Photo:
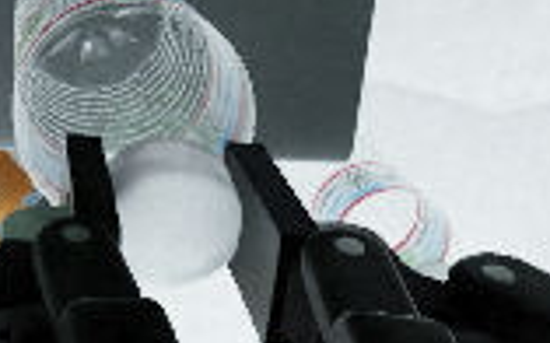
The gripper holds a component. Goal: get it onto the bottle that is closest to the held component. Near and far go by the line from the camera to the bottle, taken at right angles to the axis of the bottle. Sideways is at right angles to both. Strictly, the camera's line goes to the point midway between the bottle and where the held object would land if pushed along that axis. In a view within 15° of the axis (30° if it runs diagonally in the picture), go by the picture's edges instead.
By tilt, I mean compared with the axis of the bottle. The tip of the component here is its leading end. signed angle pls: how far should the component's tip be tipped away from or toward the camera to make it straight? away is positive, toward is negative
+9°

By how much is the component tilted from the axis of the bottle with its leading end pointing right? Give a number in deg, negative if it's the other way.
3

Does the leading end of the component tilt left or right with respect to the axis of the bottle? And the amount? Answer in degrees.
right, 3°

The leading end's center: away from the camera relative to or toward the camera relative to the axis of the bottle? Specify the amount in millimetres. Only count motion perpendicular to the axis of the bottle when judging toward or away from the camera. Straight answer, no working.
toward, 4 mm

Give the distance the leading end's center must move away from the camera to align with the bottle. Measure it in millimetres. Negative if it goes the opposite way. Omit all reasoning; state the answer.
4

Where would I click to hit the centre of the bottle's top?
(154, 171)

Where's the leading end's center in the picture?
(162, 197)

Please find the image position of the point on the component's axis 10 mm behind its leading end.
(170, 228)

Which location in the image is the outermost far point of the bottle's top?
(175, 226)

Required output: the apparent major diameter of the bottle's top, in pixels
129 px

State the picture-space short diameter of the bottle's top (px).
116 px

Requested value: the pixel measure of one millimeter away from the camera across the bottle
4.3

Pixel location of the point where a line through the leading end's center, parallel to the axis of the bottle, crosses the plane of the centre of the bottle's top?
(147, 158)
